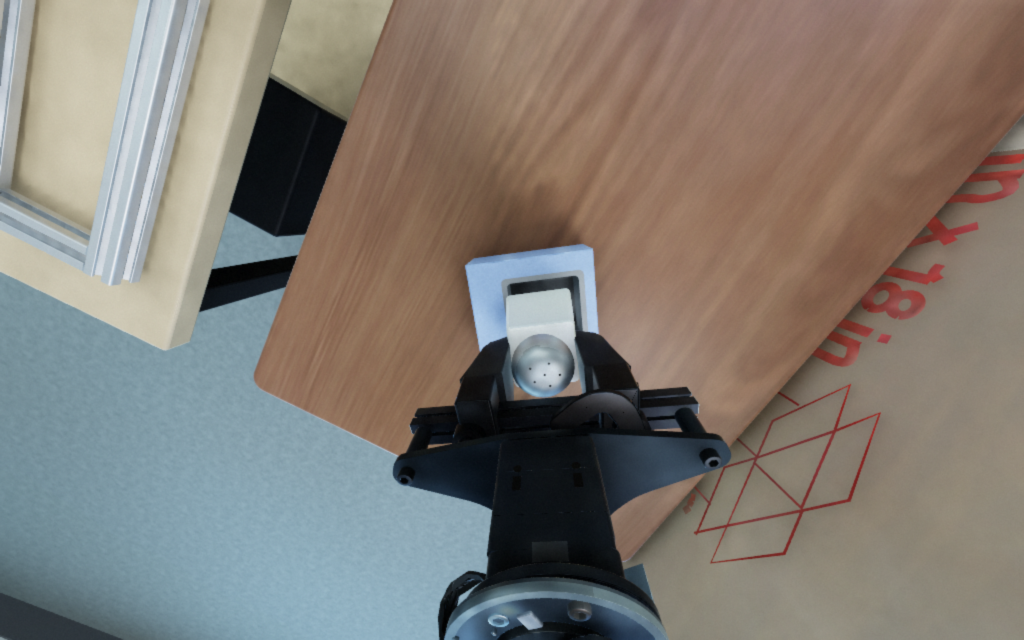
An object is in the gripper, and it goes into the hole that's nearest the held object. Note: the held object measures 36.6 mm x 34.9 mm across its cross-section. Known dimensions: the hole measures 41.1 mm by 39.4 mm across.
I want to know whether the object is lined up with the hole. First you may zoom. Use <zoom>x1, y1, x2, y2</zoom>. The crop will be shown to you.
<zoom>470, 230, 660, 420</zoom>
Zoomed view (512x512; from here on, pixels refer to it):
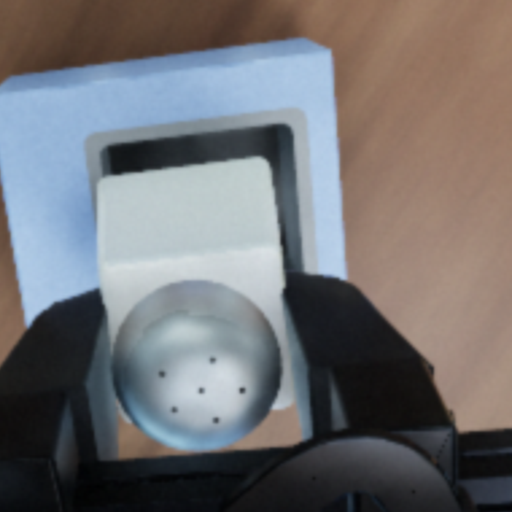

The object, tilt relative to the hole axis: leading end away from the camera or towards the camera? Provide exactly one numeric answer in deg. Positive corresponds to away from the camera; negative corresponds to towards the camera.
0.7

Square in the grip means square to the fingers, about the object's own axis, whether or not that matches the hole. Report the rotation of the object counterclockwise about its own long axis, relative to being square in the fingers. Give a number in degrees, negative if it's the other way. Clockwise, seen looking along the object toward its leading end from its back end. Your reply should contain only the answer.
0.6

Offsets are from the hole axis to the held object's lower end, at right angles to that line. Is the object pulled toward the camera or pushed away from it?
pushed

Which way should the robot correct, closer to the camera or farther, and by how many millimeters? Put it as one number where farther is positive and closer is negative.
-3.7 mm

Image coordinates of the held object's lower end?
(191, 243)

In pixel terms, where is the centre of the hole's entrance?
(204, 222)

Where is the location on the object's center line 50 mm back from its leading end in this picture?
(198, 328)

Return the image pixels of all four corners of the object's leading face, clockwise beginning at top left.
(96, 176), (267, 154), (283, 308), (119, 327)

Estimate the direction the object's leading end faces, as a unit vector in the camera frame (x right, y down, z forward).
[0.06, -0.28, 0.96]

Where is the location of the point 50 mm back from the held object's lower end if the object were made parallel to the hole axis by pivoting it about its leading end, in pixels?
(204, 331)

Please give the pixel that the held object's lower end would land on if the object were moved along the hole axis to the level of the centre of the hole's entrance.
(190, 242)
